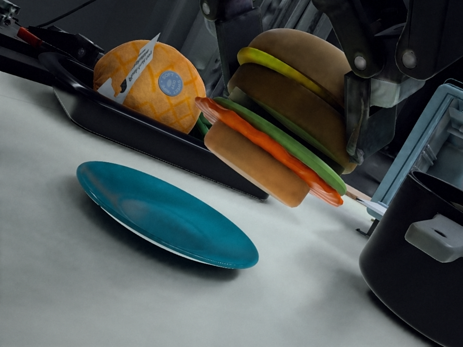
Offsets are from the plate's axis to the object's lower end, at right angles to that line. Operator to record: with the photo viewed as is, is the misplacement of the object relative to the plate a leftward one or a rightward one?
Rightward
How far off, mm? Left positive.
-23.7 mm
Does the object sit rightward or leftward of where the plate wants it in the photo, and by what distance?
Rightward, 23.7 mm
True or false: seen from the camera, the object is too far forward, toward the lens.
True
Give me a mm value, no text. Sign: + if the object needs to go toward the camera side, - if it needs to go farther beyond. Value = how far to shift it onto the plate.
-22.4
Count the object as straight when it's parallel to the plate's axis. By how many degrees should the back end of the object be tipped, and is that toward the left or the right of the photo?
7°, toward the left.
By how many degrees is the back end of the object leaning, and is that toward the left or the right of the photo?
7°, toward the right.
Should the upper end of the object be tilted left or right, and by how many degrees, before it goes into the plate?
Left, 7 degrees
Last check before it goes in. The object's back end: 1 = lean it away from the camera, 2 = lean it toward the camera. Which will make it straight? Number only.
2
